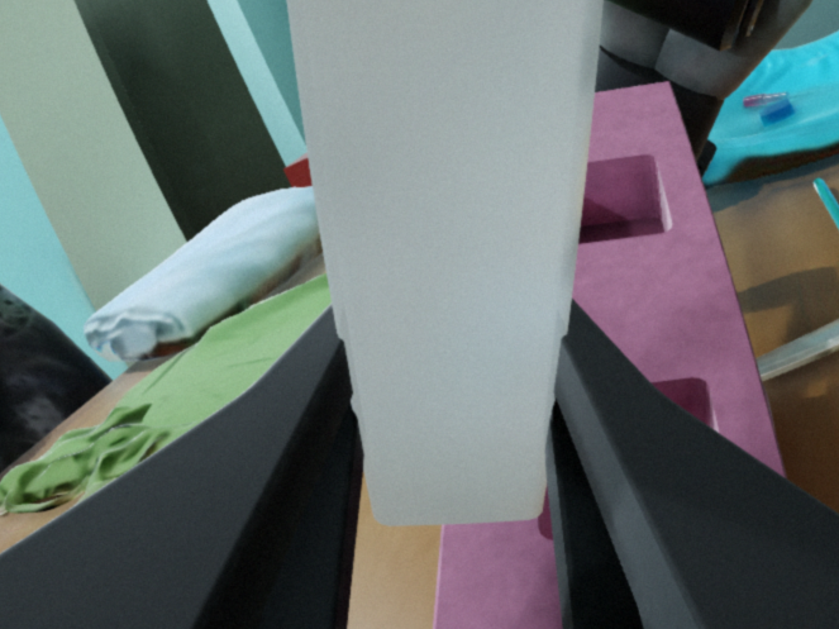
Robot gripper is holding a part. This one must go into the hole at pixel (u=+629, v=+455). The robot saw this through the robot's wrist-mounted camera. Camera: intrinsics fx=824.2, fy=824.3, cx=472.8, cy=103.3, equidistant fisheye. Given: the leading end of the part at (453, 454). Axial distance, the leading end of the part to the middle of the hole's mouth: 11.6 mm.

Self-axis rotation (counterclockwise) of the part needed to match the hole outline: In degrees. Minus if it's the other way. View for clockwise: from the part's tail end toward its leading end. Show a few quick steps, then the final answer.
Across its leading end, its midline runs from (372, 459) to (533, 448)
Matched to the hole, that would run from (372, 450) to (534, 456)
So it's rolled about 7° counterclockwise
So: -7

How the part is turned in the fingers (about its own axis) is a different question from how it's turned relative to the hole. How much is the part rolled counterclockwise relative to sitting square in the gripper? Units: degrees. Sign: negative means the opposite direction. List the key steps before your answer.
Across its leading end, its midline runs from (372, 459) to (533, 448)
Square in the fingers, that would run from (372, 454) to (534, 453)
So it's rolled about 4° counterclockwise
So: +4

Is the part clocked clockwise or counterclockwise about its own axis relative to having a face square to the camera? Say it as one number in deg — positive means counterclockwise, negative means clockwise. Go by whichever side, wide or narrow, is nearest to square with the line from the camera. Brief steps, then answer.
Across its leading end, its midline runs from (372, 459) to (533, 448)
Square to the camera, that would run from (372, 456) to (534, 451)
So it's rolled about 2° counterclockwise
So: +2

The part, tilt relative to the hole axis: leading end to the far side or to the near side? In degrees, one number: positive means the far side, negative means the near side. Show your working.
If it were straight, the part would be seen about 38° from end-on
It's seen about 32° from end-on
Its tail end leans 38 - 32 = 6° to the near side, so its leading end points to the far side
So: +6

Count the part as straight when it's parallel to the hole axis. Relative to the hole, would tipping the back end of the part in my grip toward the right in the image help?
No

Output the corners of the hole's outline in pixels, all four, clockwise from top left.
(536, 395), (706, 372), (736, 520), (538, 545)

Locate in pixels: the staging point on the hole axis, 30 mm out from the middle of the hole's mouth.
(615, 344)

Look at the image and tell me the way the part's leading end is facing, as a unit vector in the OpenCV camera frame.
[0.00, 0.83, 0.56]

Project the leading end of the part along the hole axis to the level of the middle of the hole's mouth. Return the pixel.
(467, 491)
